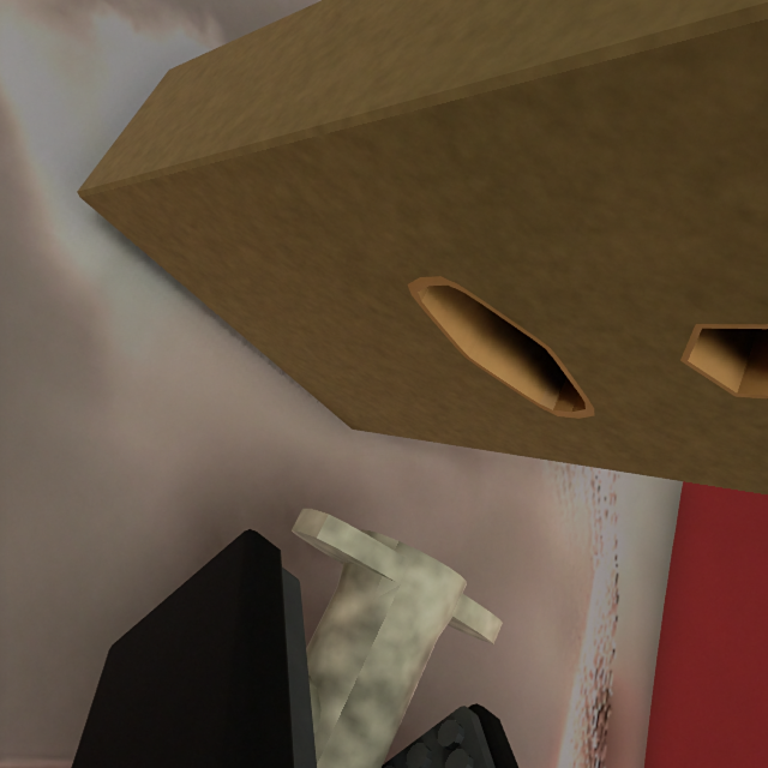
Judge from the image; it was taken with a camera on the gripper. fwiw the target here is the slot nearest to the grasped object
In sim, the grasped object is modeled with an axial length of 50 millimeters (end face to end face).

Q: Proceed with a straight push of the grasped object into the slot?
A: No. Shift the grasped object 7 mm farther from the camera. Then guide it straight in.
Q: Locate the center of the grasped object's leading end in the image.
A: (412, 557)
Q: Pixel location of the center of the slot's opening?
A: (505, 353)
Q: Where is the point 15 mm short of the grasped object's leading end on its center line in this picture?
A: (359, 670)
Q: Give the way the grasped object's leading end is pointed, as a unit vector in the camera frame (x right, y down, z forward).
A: [0.44, -0.84, 0.32]
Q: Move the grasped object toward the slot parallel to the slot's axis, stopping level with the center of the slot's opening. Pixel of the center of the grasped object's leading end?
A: (513, 333)
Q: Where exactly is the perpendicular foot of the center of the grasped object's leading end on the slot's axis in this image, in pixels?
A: (408, 565)
